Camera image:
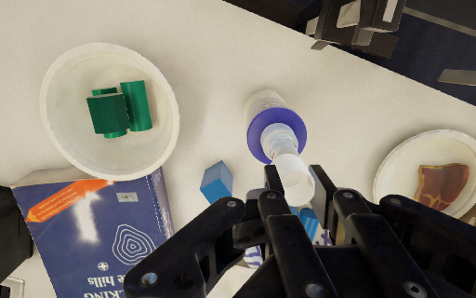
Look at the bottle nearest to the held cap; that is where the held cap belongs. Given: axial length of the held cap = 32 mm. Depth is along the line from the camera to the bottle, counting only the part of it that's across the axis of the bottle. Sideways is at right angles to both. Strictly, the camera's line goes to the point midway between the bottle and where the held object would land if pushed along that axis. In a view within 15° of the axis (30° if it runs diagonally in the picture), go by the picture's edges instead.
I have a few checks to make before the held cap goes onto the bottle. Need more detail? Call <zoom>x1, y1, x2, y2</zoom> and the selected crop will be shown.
<zoom>240, 120, 340, 220</zoom>
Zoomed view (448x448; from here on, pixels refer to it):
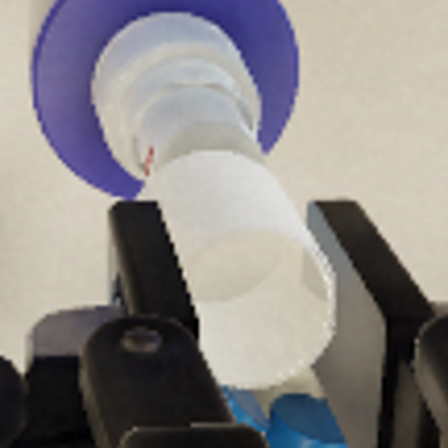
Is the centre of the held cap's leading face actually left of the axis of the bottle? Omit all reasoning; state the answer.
Yes
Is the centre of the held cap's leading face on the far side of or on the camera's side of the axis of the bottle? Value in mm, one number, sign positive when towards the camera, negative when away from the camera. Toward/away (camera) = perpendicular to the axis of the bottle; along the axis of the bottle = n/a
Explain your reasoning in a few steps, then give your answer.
Leading end at (210, 230), bottle at (210, 178)
Gap along the axis ≈ 2.0 mm
Pushed straight on, it lands at (208, 225)
Its miss has a component of 42.5 px away from the camera
Scale that way ≈ 6.18 px/mm
Offset = 42.5 / 6.18 = 6.9 mm
Answer: -6.9
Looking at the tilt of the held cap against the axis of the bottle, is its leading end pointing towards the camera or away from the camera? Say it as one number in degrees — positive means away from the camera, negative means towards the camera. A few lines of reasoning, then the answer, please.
If it were straight, the held cap would be seen about 25° from end-on
It's seen about 21° from end-on
Its tail end leans 25 - 21 = 4° towards the camera, so its leading end points away from the camera
Answer: 4
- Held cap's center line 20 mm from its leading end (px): (236, 277)
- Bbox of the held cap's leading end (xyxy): [128, 150, 291, 308]
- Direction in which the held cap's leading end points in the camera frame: [0.00, -0.23, 0.97]
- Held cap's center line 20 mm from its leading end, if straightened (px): (233, 290)
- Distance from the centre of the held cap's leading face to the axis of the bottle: 7.5 mm
